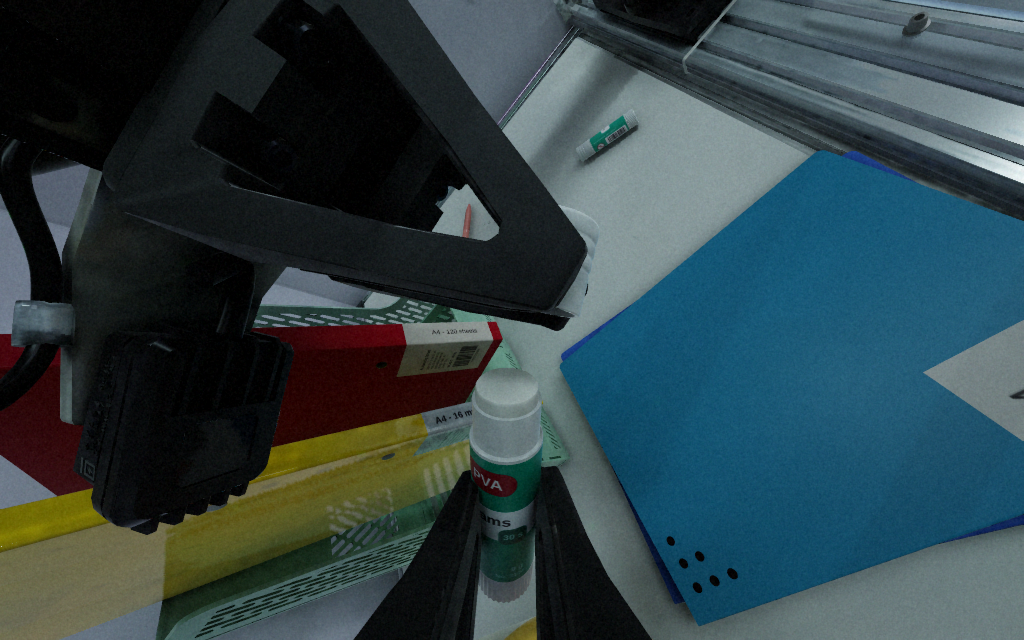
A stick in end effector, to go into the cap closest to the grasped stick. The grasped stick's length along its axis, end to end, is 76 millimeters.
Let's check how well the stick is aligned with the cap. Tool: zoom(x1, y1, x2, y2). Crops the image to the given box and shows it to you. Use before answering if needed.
zoom(220, 60, 800, 640)
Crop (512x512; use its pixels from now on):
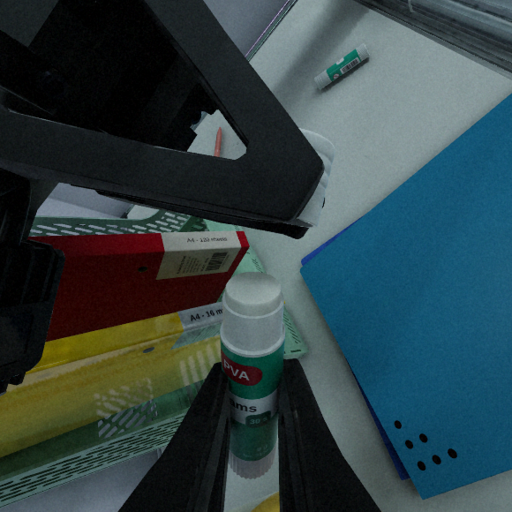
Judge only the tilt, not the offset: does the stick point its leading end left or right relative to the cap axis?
left
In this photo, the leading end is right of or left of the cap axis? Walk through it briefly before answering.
Leading end at (253, 285), cap at (278, 218)
Gap along the axis ≈ 19.0 mm
Pushed straight in, it lands at (270, 218)
Its miss has a component of 8.3 px left
Scale that way ≈ 3.76 px/mm
Offset = 8.3 / 3.76 = 2.2 mm
=> left
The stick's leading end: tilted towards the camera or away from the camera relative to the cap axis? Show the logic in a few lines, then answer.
If it were straight, the stick would be seen about 98° from end-on
It's seen about 125° from end-on
Its tail end leans 125 - 98 = 27° away from the camera, so its leading end points towards the camera
=> towards
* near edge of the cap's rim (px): (280, 214)
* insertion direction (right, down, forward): [0.24, -0.97, 0.05]
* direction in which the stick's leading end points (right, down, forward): [0.02, -0.92, -0.40]
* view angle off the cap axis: 84°
